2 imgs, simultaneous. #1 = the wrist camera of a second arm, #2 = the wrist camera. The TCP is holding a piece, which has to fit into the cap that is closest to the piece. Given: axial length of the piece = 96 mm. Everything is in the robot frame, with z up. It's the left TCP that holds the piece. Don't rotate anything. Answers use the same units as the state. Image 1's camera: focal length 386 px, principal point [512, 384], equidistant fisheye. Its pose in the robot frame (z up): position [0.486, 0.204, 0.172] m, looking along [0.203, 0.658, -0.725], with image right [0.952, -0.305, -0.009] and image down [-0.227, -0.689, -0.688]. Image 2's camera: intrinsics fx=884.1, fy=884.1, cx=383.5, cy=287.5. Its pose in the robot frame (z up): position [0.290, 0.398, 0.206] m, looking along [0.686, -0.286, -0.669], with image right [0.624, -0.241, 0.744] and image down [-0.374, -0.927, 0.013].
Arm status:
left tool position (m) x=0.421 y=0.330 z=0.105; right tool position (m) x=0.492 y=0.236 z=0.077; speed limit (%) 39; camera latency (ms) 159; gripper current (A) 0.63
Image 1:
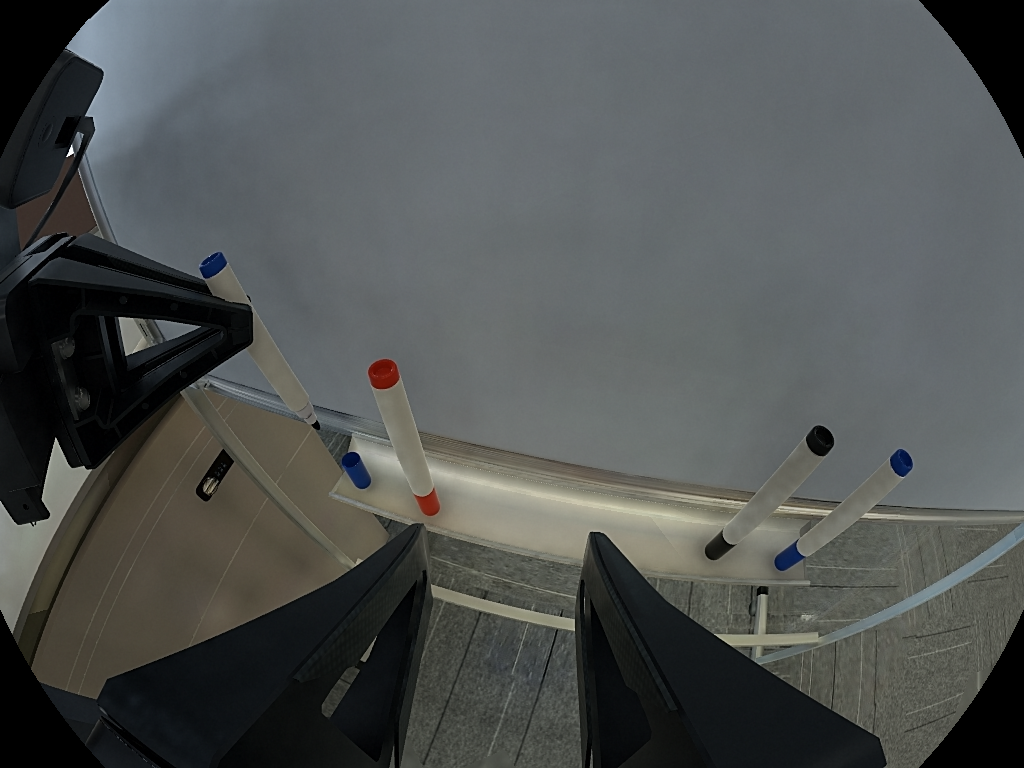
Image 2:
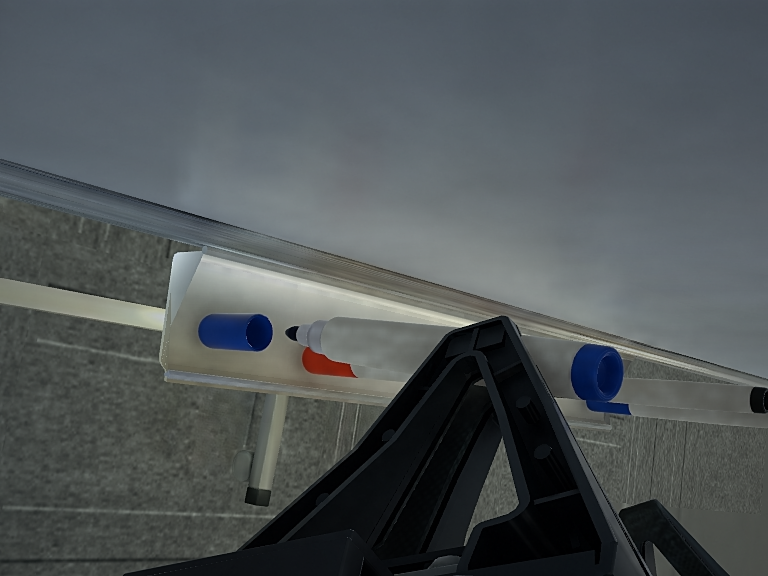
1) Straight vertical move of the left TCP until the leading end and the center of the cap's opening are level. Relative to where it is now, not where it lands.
x=0.000 y=0.000 z=-0.023

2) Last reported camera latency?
159 ms
